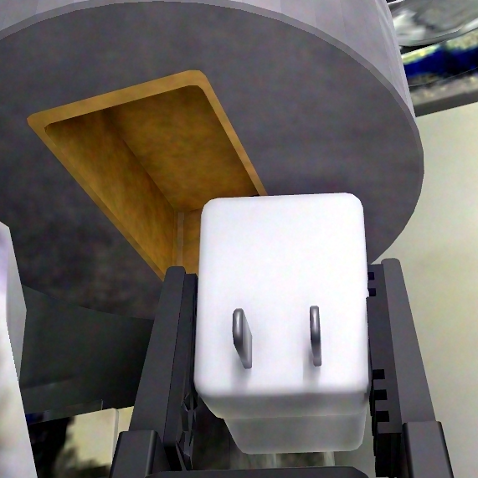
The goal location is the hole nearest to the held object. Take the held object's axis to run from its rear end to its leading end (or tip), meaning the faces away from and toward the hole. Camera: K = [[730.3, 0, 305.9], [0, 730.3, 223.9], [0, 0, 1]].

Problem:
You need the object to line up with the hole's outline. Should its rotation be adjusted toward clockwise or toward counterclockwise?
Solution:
It should be adjusted toward counterclockwise.
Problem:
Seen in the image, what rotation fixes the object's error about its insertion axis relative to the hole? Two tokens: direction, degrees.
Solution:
anticlockwise 13
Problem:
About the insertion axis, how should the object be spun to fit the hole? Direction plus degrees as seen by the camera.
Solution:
CCW 13°
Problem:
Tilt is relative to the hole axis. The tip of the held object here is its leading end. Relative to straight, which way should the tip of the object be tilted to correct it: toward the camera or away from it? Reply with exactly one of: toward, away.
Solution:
away
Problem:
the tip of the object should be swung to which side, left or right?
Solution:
left
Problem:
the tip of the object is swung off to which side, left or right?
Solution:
right
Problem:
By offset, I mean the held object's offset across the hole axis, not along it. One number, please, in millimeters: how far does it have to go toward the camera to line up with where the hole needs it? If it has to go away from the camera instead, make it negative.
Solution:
+13.7 mm
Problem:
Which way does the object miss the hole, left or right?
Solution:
right
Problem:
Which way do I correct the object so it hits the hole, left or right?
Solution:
left
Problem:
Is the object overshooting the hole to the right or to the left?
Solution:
right
